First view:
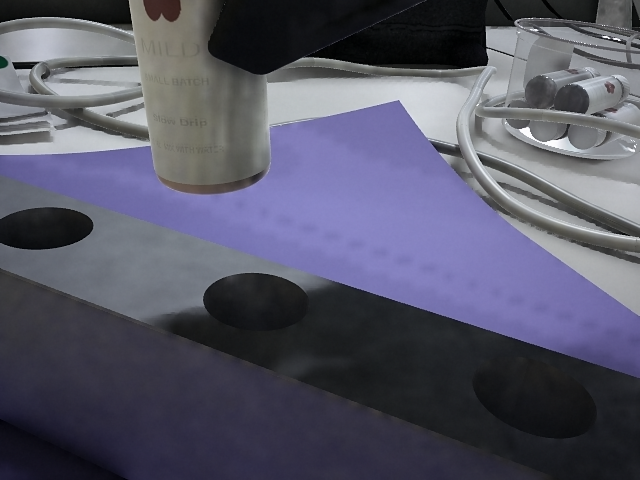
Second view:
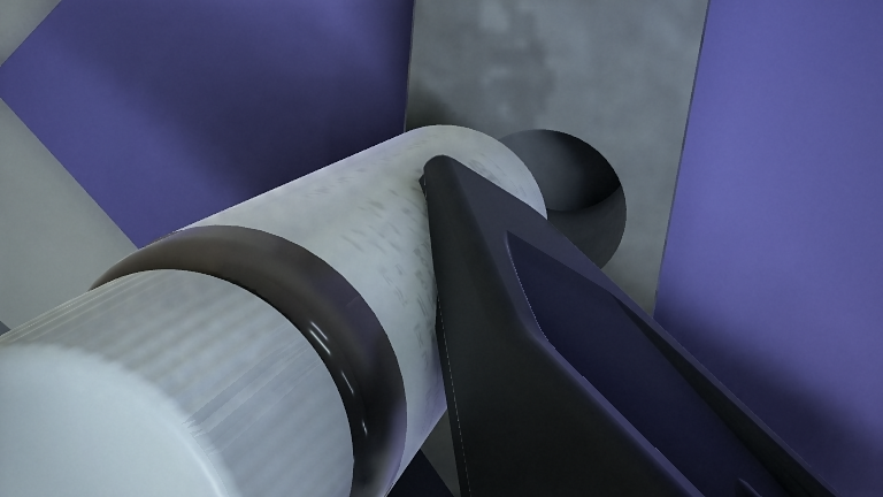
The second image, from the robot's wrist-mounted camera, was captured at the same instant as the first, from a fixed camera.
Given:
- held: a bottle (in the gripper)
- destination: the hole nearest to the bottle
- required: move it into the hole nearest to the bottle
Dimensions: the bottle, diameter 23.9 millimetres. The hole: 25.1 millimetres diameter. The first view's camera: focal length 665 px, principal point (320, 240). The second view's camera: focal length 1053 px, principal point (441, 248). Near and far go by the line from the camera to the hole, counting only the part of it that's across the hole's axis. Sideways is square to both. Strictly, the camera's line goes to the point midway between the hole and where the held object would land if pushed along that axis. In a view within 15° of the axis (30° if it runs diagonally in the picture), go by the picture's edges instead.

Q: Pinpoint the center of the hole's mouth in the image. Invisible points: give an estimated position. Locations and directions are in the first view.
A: (256, 299)

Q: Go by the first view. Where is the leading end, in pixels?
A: (214, 174)

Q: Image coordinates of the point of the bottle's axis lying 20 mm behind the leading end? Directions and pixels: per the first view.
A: (204, 78)

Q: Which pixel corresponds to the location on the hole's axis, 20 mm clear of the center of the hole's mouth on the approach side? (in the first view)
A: (262, 224)

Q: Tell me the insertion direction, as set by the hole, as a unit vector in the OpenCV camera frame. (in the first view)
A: [-0.11, 0.88, 0.45]

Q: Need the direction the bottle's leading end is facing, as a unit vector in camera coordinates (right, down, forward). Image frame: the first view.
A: [0.02, 0.88, 0.48]

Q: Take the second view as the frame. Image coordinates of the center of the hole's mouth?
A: (540, 211)

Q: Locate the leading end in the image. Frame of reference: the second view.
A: (452, 222)

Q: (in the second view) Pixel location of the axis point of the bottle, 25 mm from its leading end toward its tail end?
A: (386, 276)

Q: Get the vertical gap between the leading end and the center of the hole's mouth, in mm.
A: 32 mm

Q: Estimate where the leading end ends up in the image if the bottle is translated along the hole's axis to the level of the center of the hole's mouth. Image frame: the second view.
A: (494, 152)

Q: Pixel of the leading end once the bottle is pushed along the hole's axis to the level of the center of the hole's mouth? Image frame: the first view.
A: (209, 305)

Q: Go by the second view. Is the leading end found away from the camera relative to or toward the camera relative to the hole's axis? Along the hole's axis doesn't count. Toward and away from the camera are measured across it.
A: Toward

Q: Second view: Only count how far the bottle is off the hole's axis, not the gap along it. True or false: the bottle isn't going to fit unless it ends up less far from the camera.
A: False

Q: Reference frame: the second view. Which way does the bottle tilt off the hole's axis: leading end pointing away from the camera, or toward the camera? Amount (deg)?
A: Away, 4.5°

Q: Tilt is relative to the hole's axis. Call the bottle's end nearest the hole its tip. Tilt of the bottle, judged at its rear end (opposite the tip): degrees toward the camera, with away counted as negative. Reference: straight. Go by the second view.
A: 4.5°

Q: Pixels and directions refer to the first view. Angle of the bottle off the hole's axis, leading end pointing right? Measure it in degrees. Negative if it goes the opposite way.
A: +7.4

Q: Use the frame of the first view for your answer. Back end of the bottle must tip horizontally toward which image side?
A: Right
